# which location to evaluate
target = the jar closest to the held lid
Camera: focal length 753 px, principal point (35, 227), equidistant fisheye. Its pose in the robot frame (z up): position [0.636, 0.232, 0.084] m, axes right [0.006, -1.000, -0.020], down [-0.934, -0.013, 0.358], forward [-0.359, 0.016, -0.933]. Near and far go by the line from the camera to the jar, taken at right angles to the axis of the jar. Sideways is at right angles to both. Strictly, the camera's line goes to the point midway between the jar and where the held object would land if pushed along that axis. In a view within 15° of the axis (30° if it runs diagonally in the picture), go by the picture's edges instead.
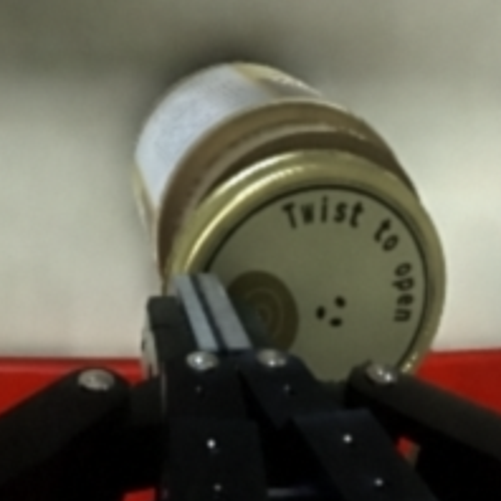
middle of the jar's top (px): (309, 260)
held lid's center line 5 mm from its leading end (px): (312, 304)
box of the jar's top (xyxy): [179, 130, 426, 373]
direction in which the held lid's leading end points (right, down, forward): [0.01, -0.27, 0.96]
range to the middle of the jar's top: 19.1 cm
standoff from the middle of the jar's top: 6.0 mm

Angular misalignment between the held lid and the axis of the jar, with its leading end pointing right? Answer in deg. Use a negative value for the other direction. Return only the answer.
-4

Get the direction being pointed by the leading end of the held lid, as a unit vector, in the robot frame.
[-0.09, 0.01, -1.00]

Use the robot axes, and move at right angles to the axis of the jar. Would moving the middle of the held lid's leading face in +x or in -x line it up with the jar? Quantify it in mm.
+x, 7.0 mm

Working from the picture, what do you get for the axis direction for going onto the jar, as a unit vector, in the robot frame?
[0.00, 0.00, -1.00]

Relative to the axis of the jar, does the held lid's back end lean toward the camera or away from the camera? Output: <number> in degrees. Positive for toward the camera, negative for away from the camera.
4

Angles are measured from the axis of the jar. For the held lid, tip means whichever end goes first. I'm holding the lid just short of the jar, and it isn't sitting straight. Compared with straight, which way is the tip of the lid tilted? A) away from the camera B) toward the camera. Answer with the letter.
A

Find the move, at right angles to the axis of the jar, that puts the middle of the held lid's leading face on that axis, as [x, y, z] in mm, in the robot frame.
[7.0, -1.8, 0.0]

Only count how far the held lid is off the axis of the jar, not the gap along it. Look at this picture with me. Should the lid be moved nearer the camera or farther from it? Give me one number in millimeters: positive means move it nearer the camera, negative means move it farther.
+4.2 mm

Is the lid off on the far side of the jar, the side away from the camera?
Yes

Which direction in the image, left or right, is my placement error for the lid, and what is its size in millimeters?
Left, 6.0 mm

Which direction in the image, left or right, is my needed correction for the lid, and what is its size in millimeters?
Right, 6.0 mm
